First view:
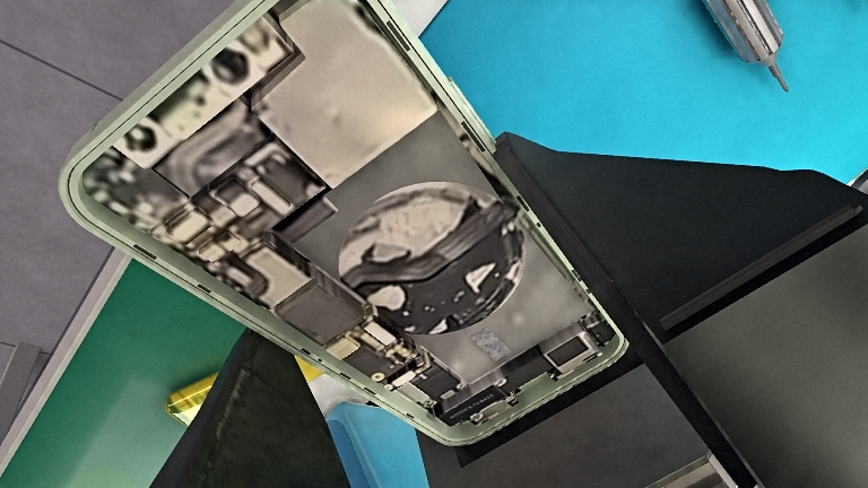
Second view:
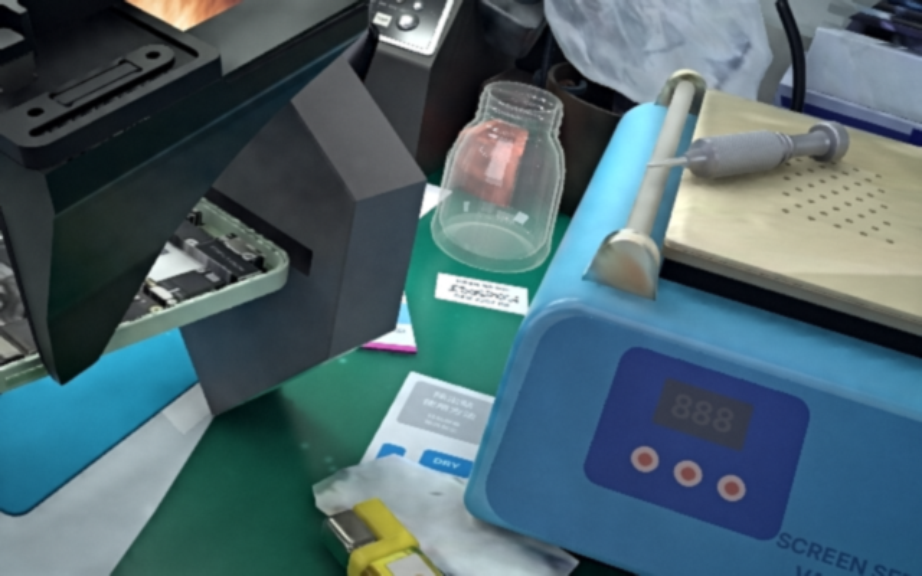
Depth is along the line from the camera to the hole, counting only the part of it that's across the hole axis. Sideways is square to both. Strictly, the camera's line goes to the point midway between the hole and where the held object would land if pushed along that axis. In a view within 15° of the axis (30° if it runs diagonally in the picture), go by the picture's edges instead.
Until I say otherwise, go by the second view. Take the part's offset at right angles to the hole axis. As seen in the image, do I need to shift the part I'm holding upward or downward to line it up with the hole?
upward

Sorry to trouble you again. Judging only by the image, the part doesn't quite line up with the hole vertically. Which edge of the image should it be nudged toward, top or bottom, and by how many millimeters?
Top, 2.2 mm

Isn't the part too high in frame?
No

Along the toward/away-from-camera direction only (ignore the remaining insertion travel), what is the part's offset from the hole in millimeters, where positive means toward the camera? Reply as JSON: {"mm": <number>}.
{"mm": -1.2}

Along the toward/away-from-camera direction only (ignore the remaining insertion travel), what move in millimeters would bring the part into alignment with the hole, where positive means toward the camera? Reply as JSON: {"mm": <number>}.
{"mm": 1.2}

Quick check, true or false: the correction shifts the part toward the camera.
True
